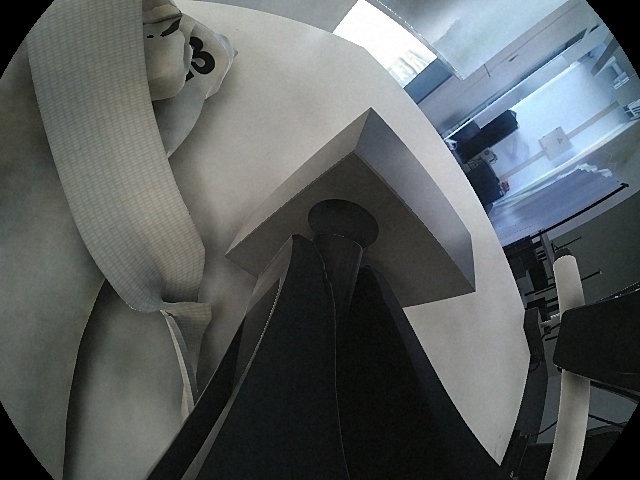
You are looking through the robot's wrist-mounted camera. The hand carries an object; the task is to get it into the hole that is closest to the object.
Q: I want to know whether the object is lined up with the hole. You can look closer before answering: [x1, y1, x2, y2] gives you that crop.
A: [280, 180, 410, 310]
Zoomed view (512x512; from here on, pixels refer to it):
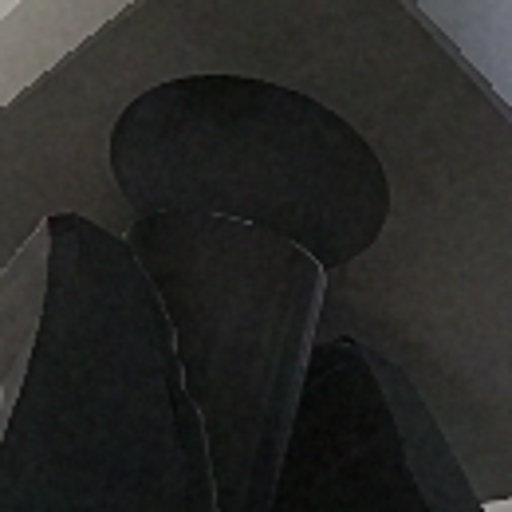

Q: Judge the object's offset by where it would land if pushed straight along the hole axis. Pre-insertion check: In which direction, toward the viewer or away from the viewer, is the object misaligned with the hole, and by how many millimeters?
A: Away from the viewer, 4.9 mm

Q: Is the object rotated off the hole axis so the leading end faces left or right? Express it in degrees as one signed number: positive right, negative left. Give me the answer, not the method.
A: -2.5

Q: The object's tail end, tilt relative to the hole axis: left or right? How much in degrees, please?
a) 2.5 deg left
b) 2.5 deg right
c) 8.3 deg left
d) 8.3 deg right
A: b

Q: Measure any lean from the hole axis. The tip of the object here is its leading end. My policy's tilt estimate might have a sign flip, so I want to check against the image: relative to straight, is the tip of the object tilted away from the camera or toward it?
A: The tip is tilted toward the camera.

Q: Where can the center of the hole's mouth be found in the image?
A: (246, 184)

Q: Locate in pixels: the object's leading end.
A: (225, 262)

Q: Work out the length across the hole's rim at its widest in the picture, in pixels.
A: 287 px

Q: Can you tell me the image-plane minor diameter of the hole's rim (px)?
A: 188 px

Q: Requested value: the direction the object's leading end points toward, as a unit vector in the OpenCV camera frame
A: [0.27, -0.87, 0.42]

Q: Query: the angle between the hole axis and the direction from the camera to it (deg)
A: 49.6 deg

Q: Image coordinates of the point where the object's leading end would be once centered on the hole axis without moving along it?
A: (235, 218)

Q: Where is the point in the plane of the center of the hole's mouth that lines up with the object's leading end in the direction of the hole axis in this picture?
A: (236, 228)

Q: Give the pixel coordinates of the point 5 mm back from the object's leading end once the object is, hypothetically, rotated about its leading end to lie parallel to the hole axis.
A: (206, 320)

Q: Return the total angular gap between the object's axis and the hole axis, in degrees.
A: 11.5 deg
